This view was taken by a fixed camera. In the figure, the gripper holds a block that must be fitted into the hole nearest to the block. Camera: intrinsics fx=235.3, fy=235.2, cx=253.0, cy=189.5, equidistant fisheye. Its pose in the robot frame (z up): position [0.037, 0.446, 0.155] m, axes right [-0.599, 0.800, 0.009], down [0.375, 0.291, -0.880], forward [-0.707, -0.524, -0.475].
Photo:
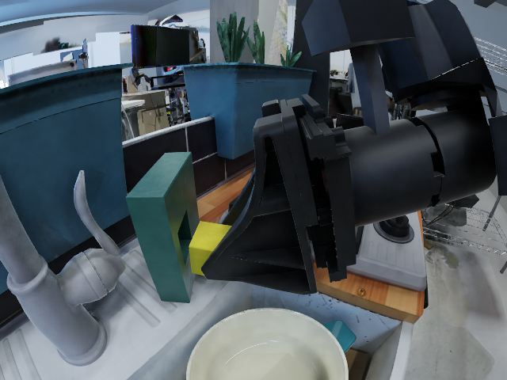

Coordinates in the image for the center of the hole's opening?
x=185, y=237
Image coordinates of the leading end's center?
x=195, y=247
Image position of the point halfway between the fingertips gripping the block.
x=208, y=259
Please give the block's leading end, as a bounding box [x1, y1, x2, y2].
[188, 220, 201, 273]
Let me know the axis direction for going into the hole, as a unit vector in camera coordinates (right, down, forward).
[-1.00, 0.01, -0.04]
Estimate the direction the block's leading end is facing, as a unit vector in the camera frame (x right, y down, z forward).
[-0.99, -0.13, 0.03]
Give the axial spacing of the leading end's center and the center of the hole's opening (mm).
6 mm
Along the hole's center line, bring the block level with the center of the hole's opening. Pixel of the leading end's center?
x=187, y=246
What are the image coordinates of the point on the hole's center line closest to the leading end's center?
x=193, y=237
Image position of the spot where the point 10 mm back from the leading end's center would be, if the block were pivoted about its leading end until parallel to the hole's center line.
x=208, y=247
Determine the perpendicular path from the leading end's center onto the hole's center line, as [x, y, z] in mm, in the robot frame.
[0.4, 0.4, 10.2]
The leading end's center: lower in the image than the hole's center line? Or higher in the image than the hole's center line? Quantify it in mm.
Lower, 7 mm
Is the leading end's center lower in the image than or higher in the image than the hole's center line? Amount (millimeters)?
Lower, 7 mm
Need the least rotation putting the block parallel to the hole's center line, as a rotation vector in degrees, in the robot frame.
[4, 3, 7]
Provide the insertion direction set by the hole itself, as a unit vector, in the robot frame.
[0.63, -0.78, 0.00]
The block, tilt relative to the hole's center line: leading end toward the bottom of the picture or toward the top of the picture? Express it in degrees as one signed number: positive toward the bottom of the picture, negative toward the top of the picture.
-9
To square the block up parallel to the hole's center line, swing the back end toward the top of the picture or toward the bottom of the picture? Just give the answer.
Up
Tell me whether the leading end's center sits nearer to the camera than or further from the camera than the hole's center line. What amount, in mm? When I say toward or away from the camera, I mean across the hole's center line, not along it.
Unclear from this view: probably between 0 mm and 12 mm further. I'd look again from closer, or from another side.
